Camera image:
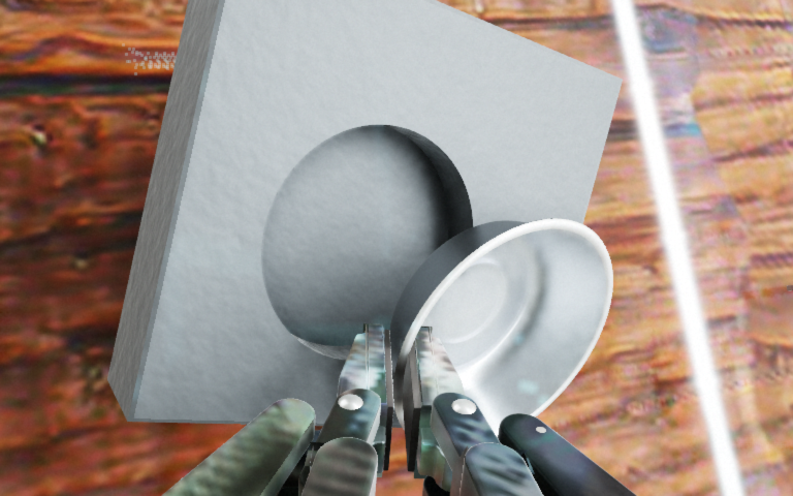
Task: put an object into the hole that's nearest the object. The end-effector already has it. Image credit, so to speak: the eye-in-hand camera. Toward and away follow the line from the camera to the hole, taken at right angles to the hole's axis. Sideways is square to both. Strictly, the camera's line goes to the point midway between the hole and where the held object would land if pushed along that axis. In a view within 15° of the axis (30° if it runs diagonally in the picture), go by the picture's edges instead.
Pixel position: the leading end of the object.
(466, 303)
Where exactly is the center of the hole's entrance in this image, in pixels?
(375, 246)
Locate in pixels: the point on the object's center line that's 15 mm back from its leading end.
(497, 330)
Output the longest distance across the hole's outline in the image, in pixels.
241
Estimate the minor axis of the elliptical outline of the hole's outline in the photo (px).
204
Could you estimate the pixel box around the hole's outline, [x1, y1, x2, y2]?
[261, 124, 472, 359]
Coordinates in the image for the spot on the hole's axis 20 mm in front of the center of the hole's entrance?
(412, 262)
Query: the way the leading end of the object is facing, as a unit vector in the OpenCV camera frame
[-0.51, -0.46, 0.72]
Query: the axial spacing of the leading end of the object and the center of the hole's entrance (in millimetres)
8
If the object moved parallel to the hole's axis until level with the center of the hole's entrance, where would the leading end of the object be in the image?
(452, 296)
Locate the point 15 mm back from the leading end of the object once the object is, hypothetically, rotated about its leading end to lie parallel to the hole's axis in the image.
(497, 318)
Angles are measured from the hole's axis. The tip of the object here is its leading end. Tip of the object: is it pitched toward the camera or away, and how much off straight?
Toward, 9°
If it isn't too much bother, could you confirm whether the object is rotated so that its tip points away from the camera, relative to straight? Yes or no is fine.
No
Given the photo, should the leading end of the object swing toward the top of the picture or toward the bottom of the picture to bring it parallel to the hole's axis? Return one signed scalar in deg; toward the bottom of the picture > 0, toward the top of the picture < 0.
+13
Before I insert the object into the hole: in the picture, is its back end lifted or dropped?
Dropped
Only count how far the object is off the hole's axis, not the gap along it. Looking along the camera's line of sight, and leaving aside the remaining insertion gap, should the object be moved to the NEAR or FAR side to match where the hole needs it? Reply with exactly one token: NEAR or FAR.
NEAR
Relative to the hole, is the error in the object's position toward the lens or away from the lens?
Away from the lens
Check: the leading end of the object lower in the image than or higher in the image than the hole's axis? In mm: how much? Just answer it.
4 mm lower
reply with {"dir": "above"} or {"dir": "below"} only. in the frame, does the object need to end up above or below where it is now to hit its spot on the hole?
{"dir": "above"}
